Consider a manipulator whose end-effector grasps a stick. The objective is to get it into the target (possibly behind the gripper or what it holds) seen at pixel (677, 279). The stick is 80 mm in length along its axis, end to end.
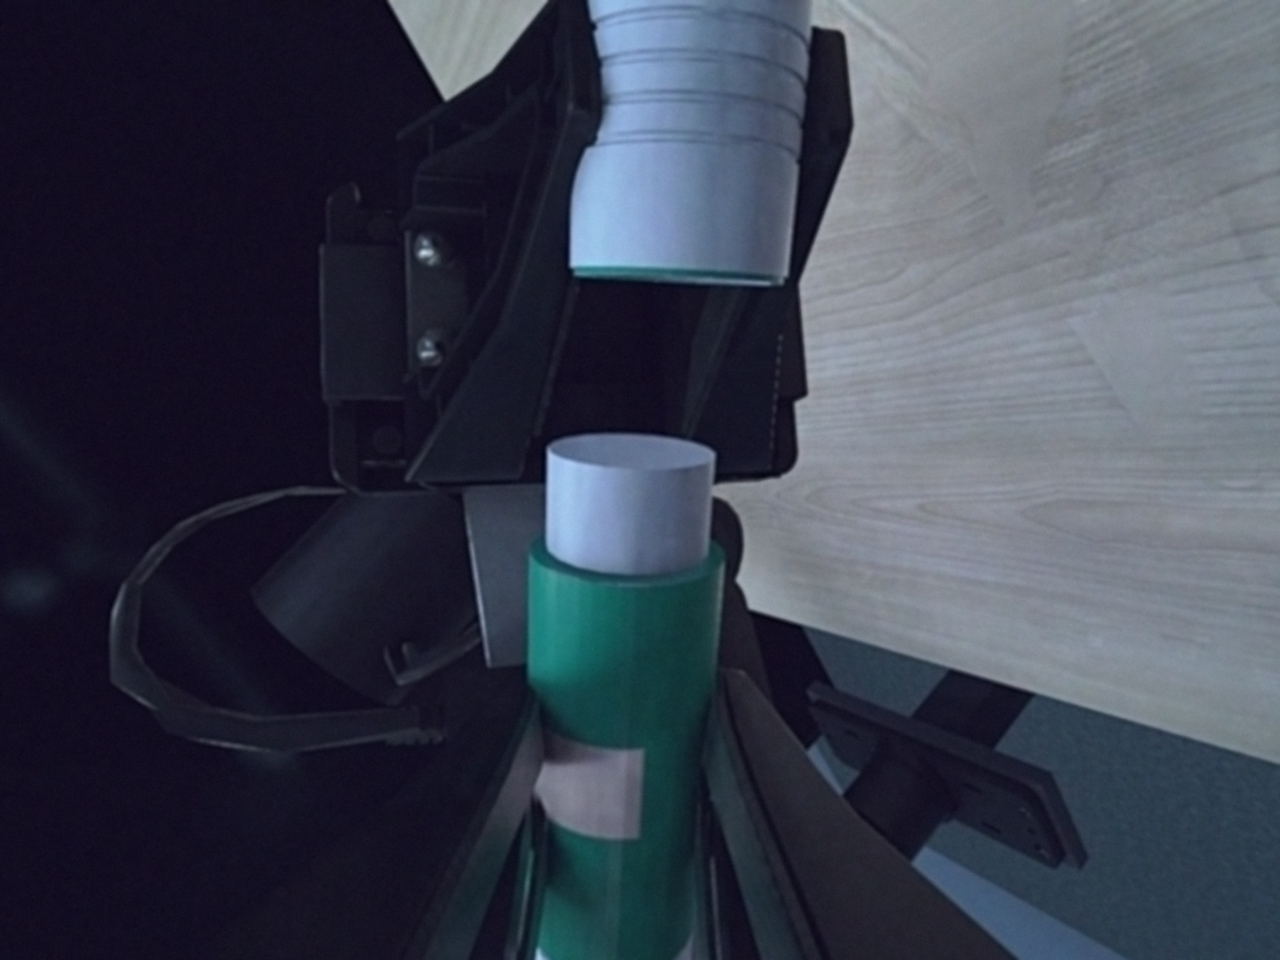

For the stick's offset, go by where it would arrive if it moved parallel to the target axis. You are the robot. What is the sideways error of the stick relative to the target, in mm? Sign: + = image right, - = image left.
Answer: -4.4 mm

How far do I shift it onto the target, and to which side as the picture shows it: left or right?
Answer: 4.4 mm to the right
